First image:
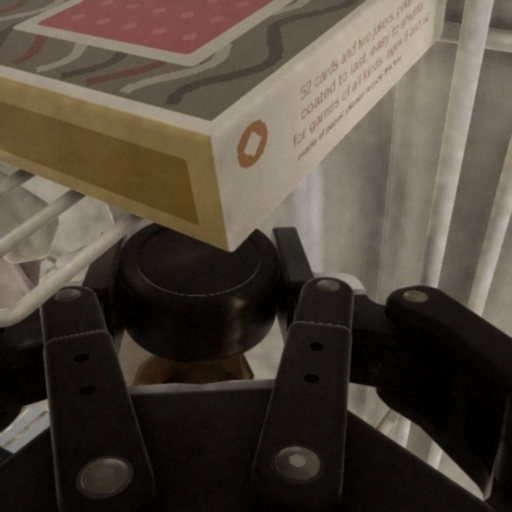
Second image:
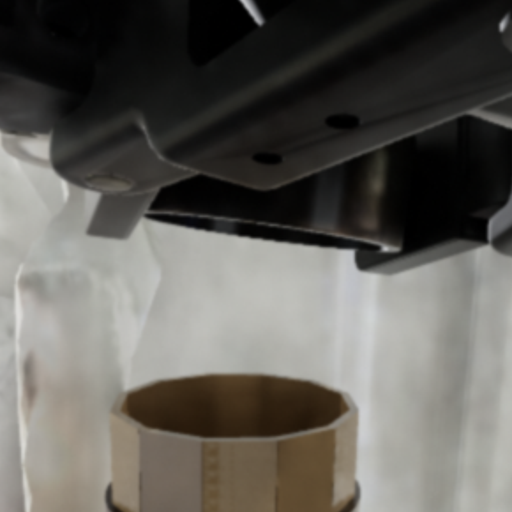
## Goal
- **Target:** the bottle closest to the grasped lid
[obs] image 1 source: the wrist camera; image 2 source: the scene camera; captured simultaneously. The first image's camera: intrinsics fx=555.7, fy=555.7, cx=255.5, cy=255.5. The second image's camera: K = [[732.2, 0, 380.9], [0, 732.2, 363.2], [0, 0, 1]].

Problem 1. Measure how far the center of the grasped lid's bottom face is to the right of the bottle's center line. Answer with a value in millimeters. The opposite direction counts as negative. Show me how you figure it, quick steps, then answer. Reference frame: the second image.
Leading end at [267, 233], bottle at [238, 400]
Gap along the axis ≈ 26.1 mm
Pushed straight on, it lands at [263, 386]
Its miss has a component of 25.4 px right
Scale that way ≈ 6.1 px/mm
Offset = 25.4 / 6.1 = 4.2 mm
So: 4.2
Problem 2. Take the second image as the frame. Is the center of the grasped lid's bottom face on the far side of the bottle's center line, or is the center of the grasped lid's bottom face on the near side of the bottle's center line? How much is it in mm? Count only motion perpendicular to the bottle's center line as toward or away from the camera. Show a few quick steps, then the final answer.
The second image: leading end at [267, 233], bottle at [238, 400]
The first image: leading end at [199, 307], bottle at [191, 383]
Let g be the gap along the axis, d the offset away from the second image's camera, and s the offset to the right in the second image
s ≈ 4.2 mm
In the second image it looks 27.4 mm out along the axis: 0.96 g + 0.29 d - 0.01 s = 27.4
In the first image it looks 20.2 mm out along the axis: 0.6 g + 0.71 d - 0.37 s = 20.2
Solving: g = 26.0 mm, d = 8.7 mm
So: far side, 8.7 mm
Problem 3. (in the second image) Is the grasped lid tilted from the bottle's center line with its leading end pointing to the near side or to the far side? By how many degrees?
near side, 7°
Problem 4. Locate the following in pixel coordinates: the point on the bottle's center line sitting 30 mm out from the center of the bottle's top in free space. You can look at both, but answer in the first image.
[175, 319]
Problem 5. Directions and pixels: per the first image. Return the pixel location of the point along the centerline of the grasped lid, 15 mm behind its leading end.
[198, 265]
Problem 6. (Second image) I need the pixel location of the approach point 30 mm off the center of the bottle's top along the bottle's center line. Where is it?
[241, 210]
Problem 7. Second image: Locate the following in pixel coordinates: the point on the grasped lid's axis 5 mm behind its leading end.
[270, 202]
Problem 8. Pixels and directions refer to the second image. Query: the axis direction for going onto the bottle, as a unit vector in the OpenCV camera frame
[-0.06, 0.97, 0.24]
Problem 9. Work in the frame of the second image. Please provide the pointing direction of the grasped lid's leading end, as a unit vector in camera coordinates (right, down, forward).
[-0.13, 0.99, 0.09]
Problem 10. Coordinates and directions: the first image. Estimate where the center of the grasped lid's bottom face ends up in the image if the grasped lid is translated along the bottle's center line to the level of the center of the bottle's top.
[211, 362]
